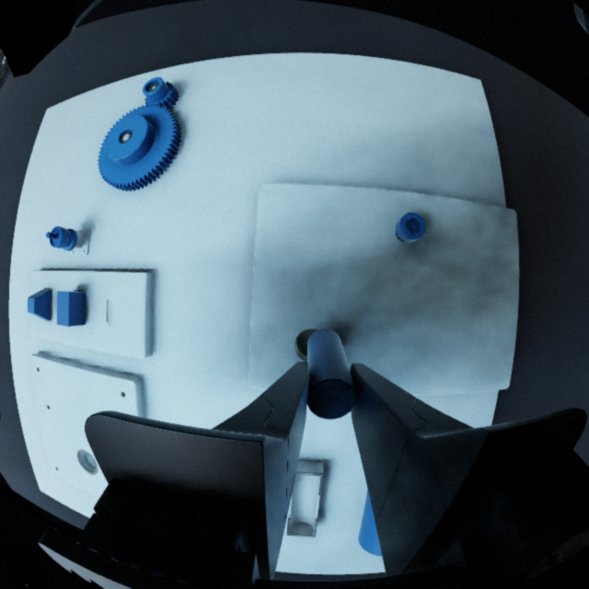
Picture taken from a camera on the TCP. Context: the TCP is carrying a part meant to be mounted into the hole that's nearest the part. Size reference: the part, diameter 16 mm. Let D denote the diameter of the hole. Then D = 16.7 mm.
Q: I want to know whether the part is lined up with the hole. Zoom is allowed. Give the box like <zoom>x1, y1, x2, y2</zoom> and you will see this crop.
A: <zoom>270, 300, 390, 420</zoom>
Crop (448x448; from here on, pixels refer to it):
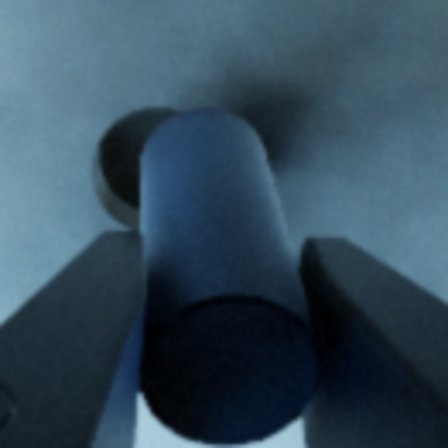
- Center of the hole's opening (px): [157, 171]
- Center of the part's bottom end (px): [203, 165]
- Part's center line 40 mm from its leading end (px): [224, 325]
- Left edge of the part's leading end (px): [140, 165]
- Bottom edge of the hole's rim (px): [156, 234]
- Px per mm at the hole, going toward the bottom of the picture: 7.5
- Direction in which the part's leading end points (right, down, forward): [0.04, -0.22, 0.98]
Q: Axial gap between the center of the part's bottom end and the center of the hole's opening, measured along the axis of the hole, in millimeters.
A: Can't tell exactly when looking along the axis: roughly 0 to 13 mm. A look from the side would settle it.
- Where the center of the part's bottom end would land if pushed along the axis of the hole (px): [202, 161]
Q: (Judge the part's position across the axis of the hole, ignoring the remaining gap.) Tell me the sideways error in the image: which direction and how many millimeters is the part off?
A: Right, 6 mm
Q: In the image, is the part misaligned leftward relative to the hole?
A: No
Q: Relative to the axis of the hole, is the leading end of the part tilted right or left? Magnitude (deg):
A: Left, 1.1 degrees
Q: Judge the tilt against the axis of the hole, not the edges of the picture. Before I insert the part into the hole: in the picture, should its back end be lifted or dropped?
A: Lifted
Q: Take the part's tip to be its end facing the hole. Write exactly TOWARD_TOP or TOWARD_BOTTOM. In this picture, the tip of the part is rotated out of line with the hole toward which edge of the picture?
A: TOWARD_TOP
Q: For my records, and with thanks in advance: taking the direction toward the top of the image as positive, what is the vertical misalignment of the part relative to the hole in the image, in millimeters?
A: +1 mm
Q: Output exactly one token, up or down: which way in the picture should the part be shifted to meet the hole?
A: down
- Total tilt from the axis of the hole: 12.9 degrees
